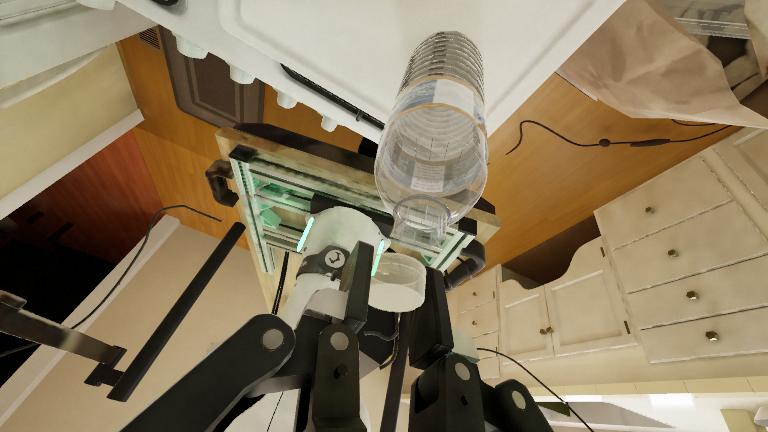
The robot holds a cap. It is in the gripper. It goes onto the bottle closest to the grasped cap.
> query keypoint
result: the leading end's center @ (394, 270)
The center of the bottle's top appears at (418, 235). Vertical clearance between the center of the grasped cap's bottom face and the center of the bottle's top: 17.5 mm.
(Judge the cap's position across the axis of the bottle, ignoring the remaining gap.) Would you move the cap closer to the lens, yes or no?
Yes

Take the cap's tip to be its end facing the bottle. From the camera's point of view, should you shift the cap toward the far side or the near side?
The near side

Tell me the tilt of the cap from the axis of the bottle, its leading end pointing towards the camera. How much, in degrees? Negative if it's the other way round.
-1.2

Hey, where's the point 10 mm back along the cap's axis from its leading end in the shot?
(392, 291)

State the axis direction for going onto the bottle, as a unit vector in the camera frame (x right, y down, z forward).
[0.21, -0.74, 0.64]

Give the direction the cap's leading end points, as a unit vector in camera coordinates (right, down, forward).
[0.12, -0.74, 0.66]

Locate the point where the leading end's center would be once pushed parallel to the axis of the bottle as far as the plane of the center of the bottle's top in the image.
(401, 238)

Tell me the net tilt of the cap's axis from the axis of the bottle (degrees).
5.2 degrees
